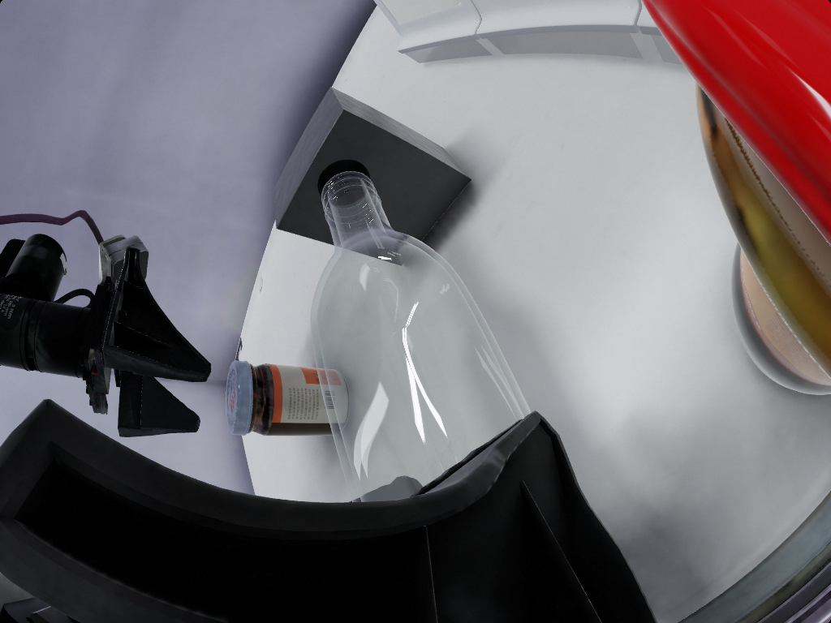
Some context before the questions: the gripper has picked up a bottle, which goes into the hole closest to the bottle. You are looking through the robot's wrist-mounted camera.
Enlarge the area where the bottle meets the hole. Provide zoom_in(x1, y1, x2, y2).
zoom_in(230, 70, 520, 360)
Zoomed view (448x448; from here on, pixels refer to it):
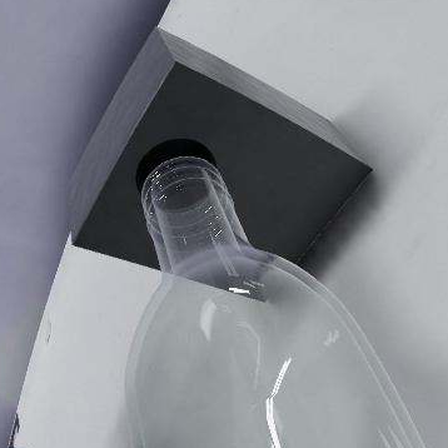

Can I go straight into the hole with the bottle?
Not yet. Swing the bottle's rear end 5° toward the viewer, pivoting on its leading end. Then slide it straight in.

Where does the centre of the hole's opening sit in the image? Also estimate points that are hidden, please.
(176, 175)

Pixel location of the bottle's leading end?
(181, 188)

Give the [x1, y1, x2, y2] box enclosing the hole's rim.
[135, 138, 216, 209]

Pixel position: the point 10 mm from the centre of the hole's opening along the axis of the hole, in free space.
(181, 188)

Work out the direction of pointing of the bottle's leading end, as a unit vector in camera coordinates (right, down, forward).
[-0.33, -0.80, 0.51]

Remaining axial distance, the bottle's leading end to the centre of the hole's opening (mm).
10.3 mm

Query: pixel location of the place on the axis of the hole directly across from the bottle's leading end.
(181, 188)

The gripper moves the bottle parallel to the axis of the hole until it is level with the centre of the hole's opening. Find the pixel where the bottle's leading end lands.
(176, 174)

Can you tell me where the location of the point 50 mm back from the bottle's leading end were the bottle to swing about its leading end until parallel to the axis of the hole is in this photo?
(212, 275)
